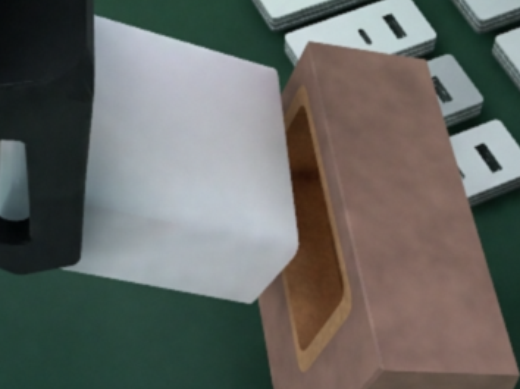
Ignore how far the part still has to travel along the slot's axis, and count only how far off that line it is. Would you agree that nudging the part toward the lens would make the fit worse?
No
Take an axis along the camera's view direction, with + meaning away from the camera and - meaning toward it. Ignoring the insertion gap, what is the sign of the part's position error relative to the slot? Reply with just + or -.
+
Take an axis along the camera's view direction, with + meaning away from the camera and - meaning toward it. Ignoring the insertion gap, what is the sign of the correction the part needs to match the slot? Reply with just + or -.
-
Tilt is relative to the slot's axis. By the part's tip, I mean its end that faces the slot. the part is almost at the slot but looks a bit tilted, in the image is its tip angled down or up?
its tip is angled down.
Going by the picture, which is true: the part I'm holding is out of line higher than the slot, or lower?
higher
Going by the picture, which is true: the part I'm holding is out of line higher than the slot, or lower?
higher
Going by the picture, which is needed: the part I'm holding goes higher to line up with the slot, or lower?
lower
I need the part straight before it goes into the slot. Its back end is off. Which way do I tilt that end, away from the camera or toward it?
Away from the camera.
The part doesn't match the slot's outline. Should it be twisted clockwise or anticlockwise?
anticlockwise
